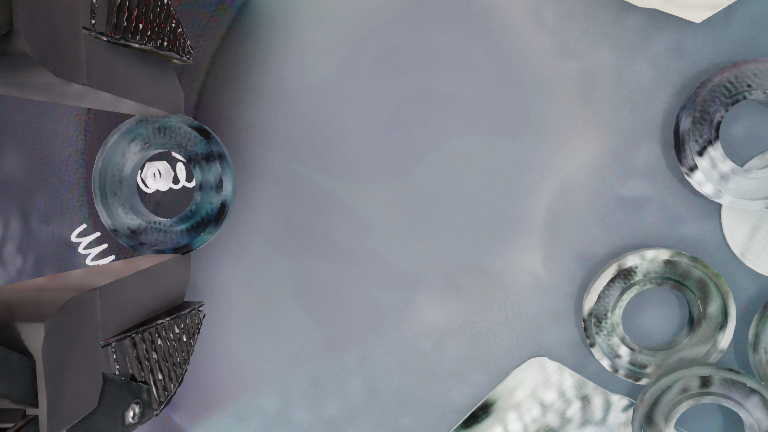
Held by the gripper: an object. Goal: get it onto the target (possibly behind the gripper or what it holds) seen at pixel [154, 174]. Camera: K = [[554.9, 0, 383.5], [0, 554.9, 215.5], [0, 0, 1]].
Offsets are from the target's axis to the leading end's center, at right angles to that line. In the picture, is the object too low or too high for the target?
It's too low in the picture.
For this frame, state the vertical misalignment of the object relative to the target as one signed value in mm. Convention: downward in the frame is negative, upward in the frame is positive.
-3.8 mm
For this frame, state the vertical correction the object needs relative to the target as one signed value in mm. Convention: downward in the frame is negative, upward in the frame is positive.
+3.8 mm
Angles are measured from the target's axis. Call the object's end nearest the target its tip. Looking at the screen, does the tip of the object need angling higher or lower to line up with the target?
Higher
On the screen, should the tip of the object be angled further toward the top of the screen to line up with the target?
Yes
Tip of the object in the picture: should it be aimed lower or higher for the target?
higher
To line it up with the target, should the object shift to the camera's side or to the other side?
the other side
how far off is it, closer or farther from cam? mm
closer, 8.4 mm
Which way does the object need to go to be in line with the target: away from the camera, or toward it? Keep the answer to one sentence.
It needs to go away from the camera.
